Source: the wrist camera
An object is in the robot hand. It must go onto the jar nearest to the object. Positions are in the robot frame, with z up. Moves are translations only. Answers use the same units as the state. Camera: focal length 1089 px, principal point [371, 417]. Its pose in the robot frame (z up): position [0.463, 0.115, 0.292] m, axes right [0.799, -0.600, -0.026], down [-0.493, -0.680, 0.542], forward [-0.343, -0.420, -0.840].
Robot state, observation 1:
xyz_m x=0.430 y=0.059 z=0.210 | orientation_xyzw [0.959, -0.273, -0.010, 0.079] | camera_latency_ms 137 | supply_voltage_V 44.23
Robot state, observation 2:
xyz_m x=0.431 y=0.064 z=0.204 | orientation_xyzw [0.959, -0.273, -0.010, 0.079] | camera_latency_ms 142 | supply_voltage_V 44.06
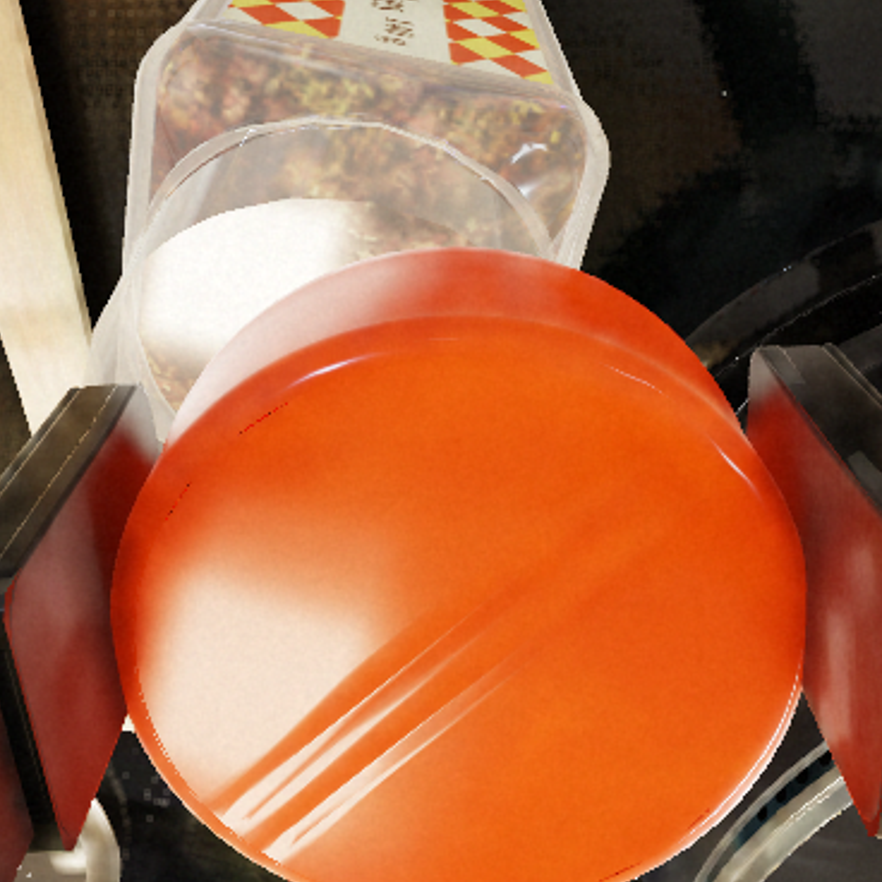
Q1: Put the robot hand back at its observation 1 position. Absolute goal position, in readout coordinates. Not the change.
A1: x=0.430 y=0.059 z=0.210
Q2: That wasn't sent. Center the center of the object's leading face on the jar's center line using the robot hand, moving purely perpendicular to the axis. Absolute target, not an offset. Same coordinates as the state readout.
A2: x=0.424 y=0.075 z=0.204
